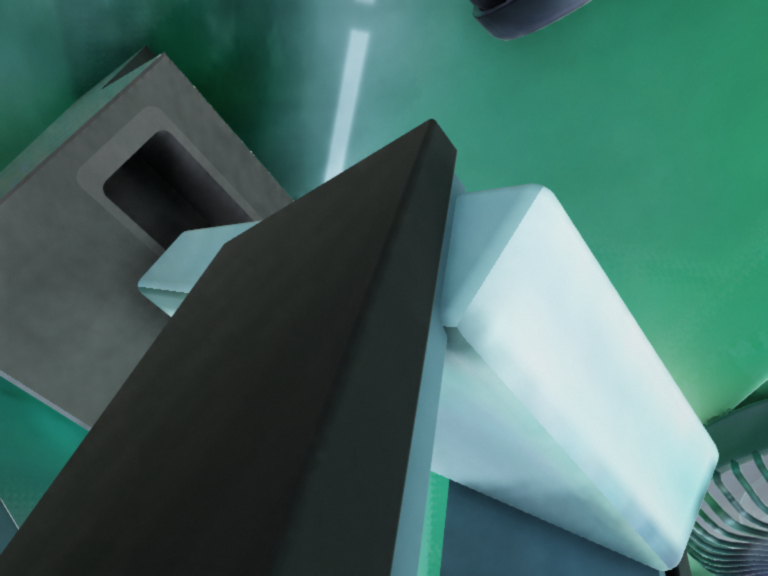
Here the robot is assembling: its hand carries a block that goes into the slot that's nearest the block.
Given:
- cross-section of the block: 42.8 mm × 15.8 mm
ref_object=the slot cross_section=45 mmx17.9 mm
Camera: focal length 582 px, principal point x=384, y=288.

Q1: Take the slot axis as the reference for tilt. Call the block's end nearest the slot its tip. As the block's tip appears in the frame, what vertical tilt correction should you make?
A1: Tip tilted up
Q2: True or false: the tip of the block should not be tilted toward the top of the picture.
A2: False
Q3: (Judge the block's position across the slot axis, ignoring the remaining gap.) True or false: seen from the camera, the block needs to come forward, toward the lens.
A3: True
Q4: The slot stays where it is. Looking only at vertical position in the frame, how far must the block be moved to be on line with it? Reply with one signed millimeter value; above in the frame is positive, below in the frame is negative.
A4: +16.3 mm
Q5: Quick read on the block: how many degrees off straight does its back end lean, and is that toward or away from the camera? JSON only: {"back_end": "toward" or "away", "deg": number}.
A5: {"back_end": "toward", "deg": 3}
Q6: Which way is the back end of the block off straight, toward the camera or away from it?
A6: Toward the camera, by 3°.
